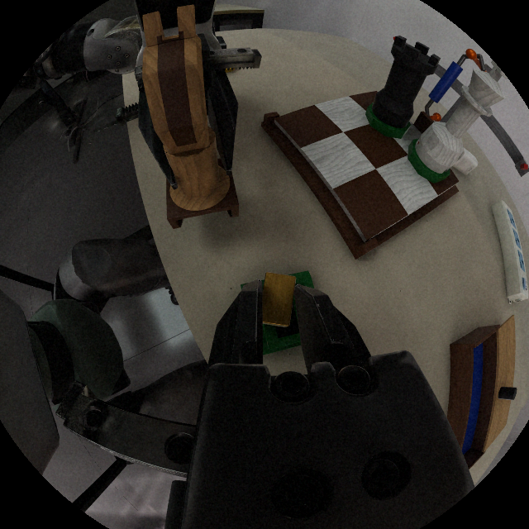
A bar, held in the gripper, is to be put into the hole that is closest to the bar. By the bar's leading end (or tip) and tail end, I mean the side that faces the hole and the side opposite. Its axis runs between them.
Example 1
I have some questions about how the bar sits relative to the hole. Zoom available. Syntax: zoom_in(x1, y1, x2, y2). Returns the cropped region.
zoom_in(180, 240, 320, 380)
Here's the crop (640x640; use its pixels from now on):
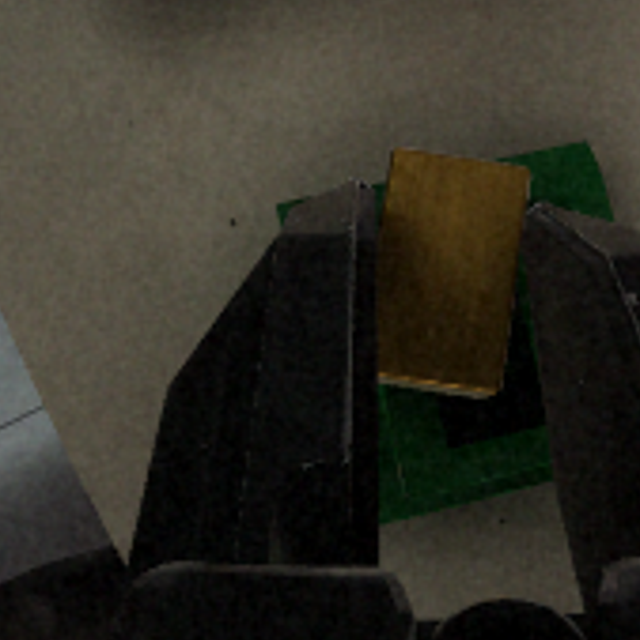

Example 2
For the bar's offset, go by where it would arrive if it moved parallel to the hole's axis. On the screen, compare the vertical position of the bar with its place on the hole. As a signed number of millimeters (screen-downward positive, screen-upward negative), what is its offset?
-6.8 mm

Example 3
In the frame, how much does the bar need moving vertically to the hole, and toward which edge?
6.8 mm, toward the bottom edge

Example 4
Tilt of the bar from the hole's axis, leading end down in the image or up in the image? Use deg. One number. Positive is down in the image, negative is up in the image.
3

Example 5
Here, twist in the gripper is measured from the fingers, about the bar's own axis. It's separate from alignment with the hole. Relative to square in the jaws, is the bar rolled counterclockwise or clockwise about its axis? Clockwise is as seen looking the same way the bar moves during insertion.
Clockwise

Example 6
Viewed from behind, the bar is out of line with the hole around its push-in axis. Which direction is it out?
Clockwise

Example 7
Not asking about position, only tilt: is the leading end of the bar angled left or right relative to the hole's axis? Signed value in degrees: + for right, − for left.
5

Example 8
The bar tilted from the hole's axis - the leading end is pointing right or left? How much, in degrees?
Right, 5°

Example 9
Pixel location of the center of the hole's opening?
(494, 341)

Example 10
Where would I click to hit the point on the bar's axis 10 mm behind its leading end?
(443, 273)

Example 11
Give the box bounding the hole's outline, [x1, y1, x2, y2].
[400, 220, 585, 464]

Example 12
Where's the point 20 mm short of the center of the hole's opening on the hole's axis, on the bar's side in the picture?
(534, 332)

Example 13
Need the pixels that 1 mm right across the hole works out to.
7.8

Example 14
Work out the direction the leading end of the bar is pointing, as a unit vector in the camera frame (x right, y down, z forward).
[-0.01, 0.32, 0.95]

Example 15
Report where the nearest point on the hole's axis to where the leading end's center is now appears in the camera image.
(497, 340)

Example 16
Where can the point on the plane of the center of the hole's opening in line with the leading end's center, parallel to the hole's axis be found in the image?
(435, 287)
